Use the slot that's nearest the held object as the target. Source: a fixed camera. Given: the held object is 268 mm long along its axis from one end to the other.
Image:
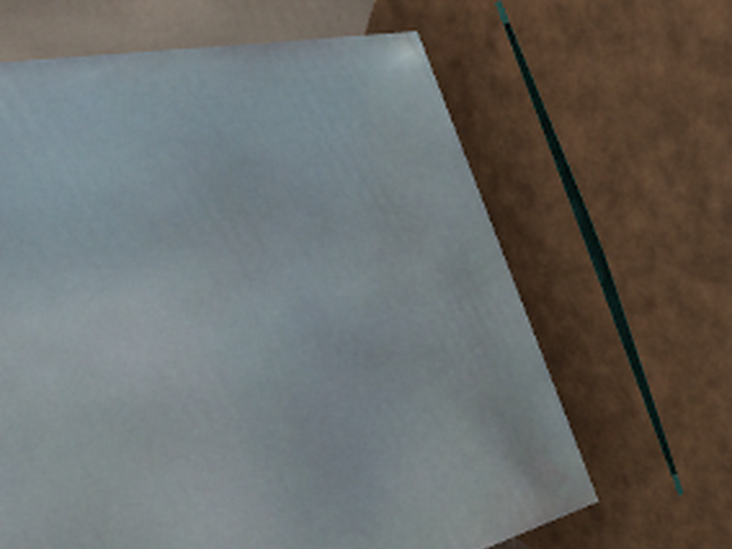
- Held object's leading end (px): x=509, y=274
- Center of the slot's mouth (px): x=596, y=253
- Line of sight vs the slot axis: 43.6 degrees
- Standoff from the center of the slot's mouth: 11.2 mm
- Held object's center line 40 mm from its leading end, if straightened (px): x=150, y=352
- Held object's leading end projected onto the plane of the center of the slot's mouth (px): x=584, y=257
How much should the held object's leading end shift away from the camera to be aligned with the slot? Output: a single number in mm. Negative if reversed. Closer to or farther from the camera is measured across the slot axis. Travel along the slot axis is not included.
-1.9
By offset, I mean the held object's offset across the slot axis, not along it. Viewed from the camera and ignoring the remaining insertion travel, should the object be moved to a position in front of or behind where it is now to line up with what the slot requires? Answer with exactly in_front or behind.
in_front
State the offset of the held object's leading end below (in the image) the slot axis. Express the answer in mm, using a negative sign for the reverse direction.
0.2
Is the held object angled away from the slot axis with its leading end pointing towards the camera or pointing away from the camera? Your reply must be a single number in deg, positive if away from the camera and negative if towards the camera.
-3.9
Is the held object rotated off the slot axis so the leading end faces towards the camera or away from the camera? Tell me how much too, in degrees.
Towards, 3.9 degrees
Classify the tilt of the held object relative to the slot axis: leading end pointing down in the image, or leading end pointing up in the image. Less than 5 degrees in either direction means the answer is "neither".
neither
